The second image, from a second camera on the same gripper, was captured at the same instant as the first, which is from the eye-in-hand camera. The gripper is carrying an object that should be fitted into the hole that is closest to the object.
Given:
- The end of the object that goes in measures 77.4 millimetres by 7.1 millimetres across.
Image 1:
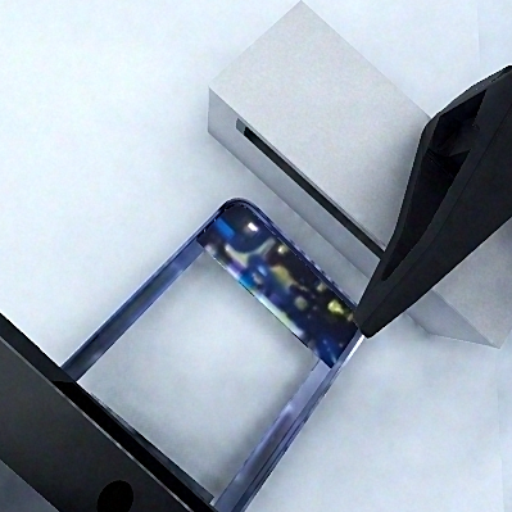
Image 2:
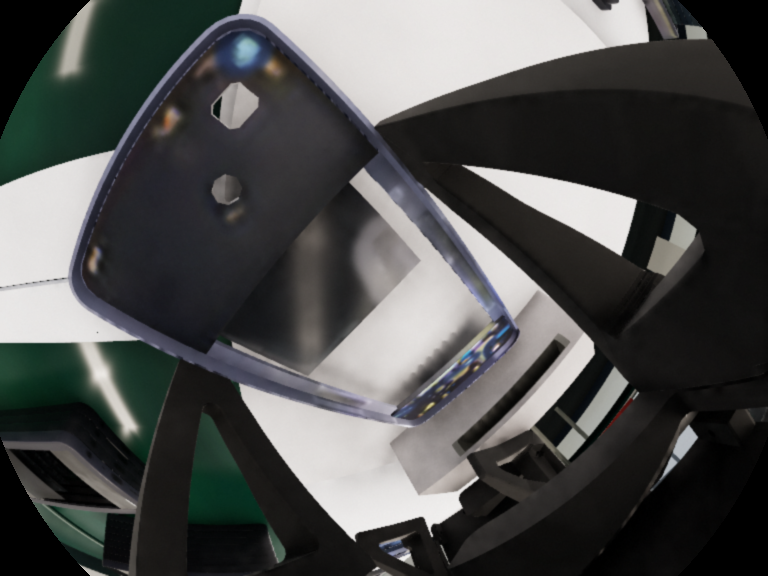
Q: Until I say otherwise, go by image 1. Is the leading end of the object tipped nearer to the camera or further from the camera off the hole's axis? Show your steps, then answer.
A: If it were straight, the object would be seen about 77° from end-on
It's seen about 72° from end-on
Its back end leans 77 - 72 = 5° nearer to the camera, so its leading end points further from the camera
Final answer: Further
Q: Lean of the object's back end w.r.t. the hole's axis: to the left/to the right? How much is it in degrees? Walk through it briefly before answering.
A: Leading end at (305,256)
50 mm back along its center line: (220,357)
If it were straight, that would be at (221,357)
The difference has a component of 0.1 px to the right
At about 2.76 px/mm, that's 0.1 / 2.76 = 0.0 mm
Its back end leans asin(0.0 / 50) = 0° that way
Final answer: 0°
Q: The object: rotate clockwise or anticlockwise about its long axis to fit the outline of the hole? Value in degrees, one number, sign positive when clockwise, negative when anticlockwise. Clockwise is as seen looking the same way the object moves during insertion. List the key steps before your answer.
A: Across its leading end, its midline runs from (244,197) to (364,313)
Matched to the hole, that would run from (243,199) to (367,314)
So it's rolled about 5° clockwise
Final answer: -5
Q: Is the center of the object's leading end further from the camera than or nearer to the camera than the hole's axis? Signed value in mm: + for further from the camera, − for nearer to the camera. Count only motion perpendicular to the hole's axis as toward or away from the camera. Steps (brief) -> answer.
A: Image 1: leading end at (305,256), hole at (324,202)
Image 2: leading end at (466,381), hole at (512,397)
Let g be the gap along the axis, d the offset away from image 1's camera, and s the offset to the right in image 1
s ≈ 8.1 mm
In image 1 it looks 21.5 mm out along the axis: 0.94 g + 0.35 d - 0.01 s = 21.5
In image 2 it looks 25.6 mm out along the axis: 0.35 g + 0.94 d + 0.04 s = 25.6
Solving: g = 15.0 mm, d = 21.3 mm
Final answer: +21.3
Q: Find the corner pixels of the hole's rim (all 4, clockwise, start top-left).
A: (245,125), (409,274), (397,275), (243,134)
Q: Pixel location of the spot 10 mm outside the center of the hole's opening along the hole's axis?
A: (306,222)
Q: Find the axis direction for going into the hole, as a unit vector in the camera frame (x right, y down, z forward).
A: [0.65, -0.71, 0.28]
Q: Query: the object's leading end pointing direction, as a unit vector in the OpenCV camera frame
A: [0.64, -0.68, 0.36]
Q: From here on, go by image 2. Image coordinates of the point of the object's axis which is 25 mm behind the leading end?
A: (447,370)
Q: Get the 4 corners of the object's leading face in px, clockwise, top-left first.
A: (417,415), (509,333), (517,341), (422,424)
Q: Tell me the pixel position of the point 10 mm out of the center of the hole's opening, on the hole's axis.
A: (506,393)
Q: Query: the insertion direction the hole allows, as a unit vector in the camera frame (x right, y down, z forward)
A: [0.64, 0.50, 0.58]
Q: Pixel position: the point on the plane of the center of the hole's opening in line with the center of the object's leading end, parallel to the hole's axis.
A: (477,387)
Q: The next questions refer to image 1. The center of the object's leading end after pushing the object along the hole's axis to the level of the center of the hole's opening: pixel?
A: (328,229)
